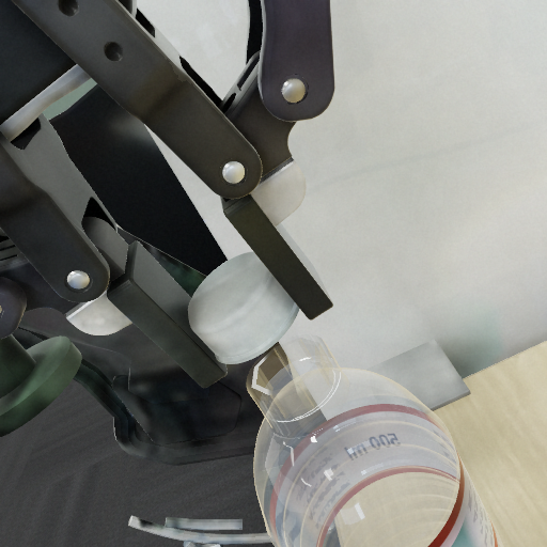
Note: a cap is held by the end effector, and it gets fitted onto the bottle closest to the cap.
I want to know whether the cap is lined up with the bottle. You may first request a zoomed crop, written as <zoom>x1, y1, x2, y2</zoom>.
<zoom>180, 250, 390, 460</zoom>
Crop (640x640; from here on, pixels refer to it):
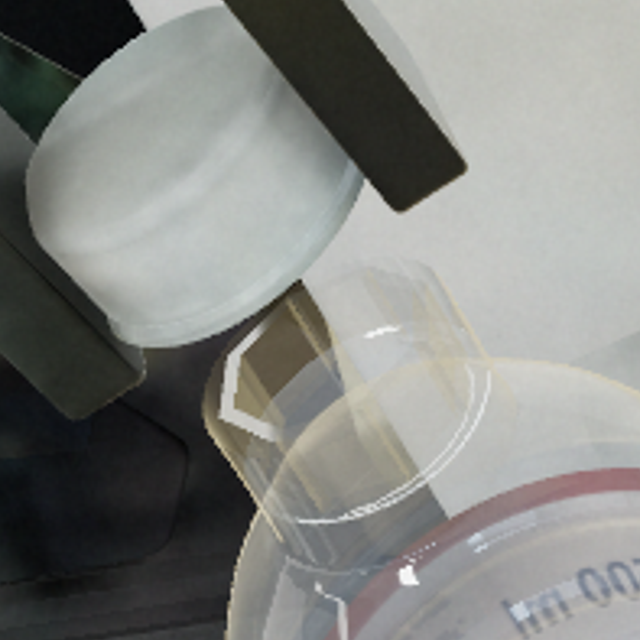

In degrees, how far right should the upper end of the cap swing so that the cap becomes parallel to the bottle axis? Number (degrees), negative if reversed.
8

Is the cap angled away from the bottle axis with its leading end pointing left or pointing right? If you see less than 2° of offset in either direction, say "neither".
right

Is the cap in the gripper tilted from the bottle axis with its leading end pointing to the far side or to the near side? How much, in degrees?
far side, 5°

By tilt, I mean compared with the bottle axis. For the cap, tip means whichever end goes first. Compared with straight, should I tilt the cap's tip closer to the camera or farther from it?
Closer to the camera.

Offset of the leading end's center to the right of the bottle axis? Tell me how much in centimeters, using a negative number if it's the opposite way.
0.0
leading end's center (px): (229, 208)
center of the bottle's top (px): (323, 349)
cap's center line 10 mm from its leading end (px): (161, 133)
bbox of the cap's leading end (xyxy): [92, 82, 373, 349]
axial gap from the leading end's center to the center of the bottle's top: 1.7 cm
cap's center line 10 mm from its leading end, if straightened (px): (172, 118)
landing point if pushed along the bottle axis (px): (319, 352)
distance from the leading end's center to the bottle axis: 0.0 cm
